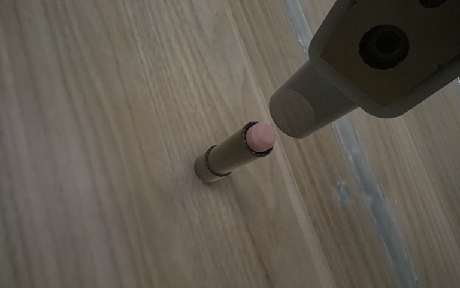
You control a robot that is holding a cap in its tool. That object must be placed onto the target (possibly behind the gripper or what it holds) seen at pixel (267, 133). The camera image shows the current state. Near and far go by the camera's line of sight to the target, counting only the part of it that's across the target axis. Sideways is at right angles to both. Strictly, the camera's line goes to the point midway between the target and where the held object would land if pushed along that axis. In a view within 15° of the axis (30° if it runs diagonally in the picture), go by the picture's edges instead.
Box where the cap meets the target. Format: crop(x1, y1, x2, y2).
crop(210, 50, 340, 180)
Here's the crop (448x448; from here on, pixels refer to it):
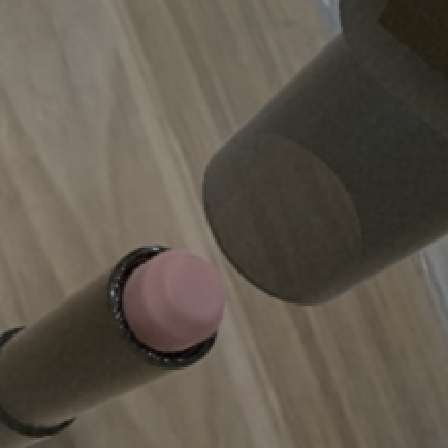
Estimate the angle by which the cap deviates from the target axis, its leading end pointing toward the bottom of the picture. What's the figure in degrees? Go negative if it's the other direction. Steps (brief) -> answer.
Leading end at (286, 215)
10 mm back along its center line: (354, 164)
If it were straight, that would be at (359, 171)
The difference has a component of 8.3 px toward the top of the picture
At about 11.51 px/mm, that's 8.3 / 11.51 = 0.7 mm
Its rear end leans asin(0.7 / 10) = 4° that way, so its leading end points toward the bottom of the picture
So: 4
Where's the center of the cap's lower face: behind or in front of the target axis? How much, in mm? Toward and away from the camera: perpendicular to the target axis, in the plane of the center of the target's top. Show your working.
Leading end at (286, 215), target at (197, 287)
Gap along the axis ≈ 19.4 mm
Pushed straight on, it lands at (179, 280)
Its miss has a component of 12.1 px toward the viewer
Scale that way ≈ 6.81 px/mm
Offset = 12.1 / 6.81 = 1.8 mm
So: in front, 1.8 mm
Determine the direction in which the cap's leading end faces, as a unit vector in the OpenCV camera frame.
[-0.38, 0.34, 0.86]
